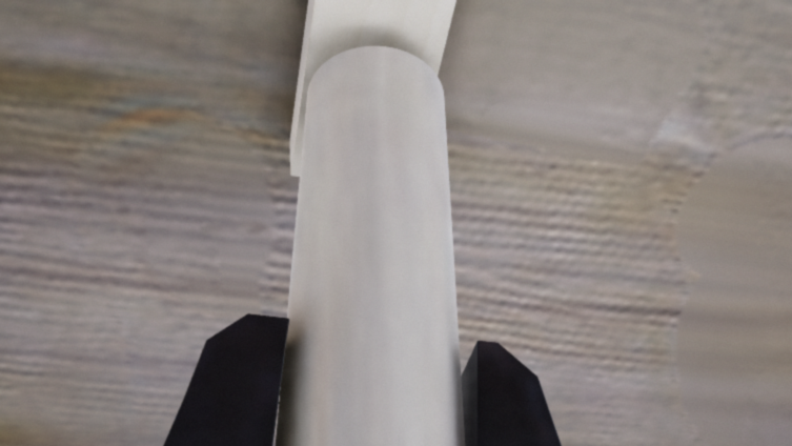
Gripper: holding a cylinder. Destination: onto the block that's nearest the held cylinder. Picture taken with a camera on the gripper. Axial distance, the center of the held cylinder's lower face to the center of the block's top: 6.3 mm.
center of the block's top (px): (371, 75)
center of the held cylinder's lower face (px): (375, 100)
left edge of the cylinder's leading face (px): (308, 105)
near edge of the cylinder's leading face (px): (366, 46)
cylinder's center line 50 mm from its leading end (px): (371, 285)
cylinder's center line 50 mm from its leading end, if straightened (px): (399, 257)
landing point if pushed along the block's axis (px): (373, 85)

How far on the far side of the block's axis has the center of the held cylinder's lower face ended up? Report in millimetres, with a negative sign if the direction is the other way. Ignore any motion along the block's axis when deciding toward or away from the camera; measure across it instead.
2.6

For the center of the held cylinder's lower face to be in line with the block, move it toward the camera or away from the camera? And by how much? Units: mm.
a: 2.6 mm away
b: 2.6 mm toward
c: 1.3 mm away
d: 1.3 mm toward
b

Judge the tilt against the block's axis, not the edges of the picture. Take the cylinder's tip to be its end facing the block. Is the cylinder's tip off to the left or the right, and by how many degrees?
The right, 7°

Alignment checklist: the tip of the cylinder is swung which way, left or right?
right

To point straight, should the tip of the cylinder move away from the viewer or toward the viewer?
away

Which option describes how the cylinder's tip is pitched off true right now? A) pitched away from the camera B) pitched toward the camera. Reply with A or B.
B
